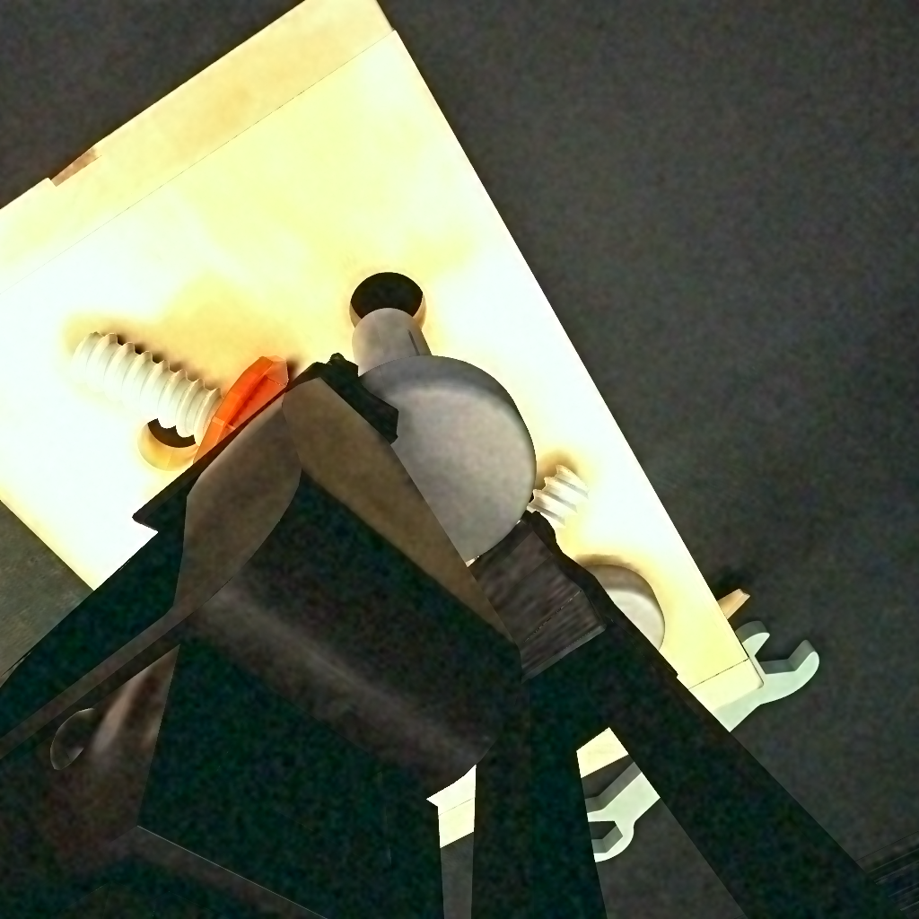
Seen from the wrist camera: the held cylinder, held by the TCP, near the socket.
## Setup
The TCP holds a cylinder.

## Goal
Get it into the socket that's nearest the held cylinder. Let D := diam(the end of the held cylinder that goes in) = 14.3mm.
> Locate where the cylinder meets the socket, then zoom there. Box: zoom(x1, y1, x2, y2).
zoom(250, 240, 520, 510)
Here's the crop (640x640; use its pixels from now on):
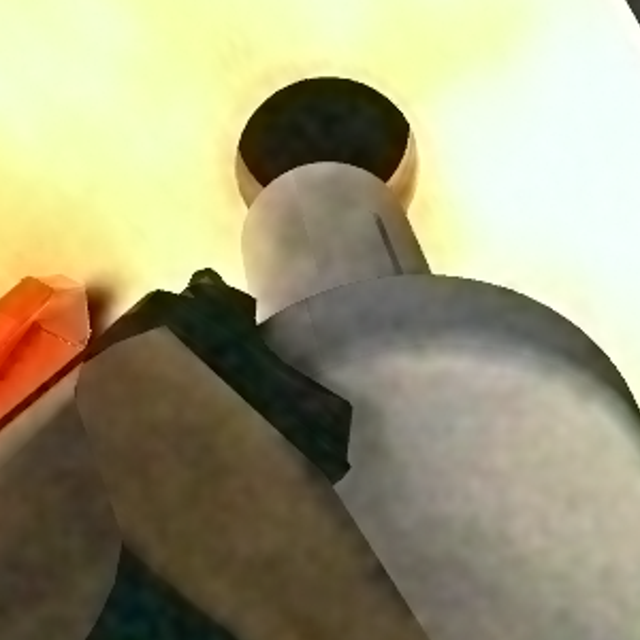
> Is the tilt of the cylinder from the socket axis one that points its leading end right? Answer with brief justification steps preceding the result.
Leading end at (325, 240)
50 mm back along its center line: (416, 542)
If it were straight, that would be at (360, 523)
The difference has a component of 53.5 px right
At about 16.0 px/mm, that's 53.5 / 16.0 = 3.3 mm
Its back end leans asin(3.3 / 50) = 4° that way, so its leading end points left
Final answer: No
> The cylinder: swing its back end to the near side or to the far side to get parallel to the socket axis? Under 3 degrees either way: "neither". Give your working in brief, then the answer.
Leading end at (325, 240)
50 mm back along its center line: (416, 542)
If it were straight, that would be at (360, 523)
The difference has a component of 27.1 px to the far side
At about 13.98 px/mm, that's 27.1 / 13.98 = 1.9 mm
Its back end leans asin(1.9 / 50) = 2° that way, so its leading end points to the near side
Final answer: neither
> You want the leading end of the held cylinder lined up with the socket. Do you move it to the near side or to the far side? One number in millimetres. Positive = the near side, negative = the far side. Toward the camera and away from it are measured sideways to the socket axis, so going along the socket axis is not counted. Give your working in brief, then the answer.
Leading end at (325, 240), socket at (328, 167)
Gap along the axis ≈ 13.2 mm
Pushed straight in, it lands at (318, 188)
Its miss has a component of 19.7 px to the far side
Scale that way ≈ 10.86 px/mm
Offset = 19.7 / 10.86 = 1.8 mm
Final answer: 1.8
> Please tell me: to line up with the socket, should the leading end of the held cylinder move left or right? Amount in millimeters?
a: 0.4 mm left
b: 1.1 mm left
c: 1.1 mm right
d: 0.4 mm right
c
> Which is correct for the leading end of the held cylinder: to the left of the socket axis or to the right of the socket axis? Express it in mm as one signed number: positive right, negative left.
-1.1
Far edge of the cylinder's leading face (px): (335, 317)
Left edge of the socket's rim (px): (235, 178)
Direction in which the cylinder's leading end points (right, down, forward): [-0.18, -0.49, 0.85]
